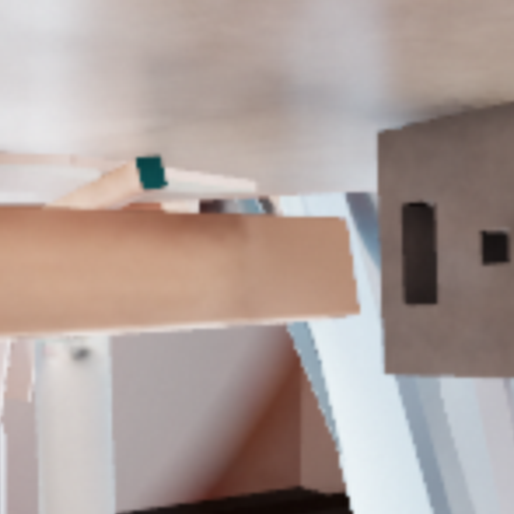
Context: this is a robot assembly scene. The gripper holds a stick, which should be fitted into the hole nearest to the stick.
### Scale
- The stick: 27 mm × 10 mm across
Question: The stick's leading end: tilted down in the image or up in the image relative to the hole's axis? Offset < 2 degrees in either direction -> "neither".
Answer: neither
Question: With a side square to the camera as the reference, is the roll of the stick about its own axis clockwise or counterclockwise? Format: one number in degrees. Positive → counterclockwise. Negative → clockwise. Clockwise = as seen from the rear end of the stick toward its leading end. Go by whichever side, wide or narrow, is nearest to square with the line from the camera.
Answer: 10
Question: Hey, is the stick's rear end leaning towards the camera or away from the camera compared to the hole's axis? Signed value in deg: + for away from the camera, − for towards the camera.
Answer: -5
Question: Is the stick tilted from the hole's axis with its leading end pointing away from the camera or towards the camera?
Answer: away
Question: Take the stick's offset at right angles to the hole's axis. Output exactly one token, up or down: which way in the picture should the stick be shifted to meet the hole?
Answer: up
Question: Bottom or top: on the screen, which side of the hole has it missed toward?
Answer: bottom
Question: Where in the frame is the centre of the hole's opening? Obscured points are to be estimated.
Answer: (419, 253)
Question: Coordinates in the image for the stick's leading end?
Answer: (340, 268)
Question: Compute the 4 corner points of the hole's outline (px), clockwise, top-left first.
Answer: (401, 204), (435, 199), (438, 304), (403, 305)
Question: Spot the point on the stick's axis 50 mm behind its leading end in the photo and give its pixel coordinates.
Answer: (202, 271)
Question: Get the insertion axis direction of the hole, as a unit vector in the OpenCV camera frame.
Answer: [0.77, -0.04, 0.64]
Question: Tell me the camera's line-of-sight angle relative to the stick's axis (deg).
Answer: 42 degrees
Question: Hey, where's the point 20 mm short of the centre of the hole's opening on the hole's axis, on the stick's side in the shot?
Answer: (371, 252)
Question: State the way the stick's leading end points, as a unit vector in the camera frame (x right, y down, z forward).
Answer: [0.71, -0.07, 0.70]
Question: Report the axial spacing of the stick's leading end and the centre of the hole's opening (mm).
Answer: 32.5 mm
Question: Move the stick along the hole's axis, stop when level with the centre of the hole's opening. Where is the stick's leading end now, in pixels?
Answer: (420, 269)
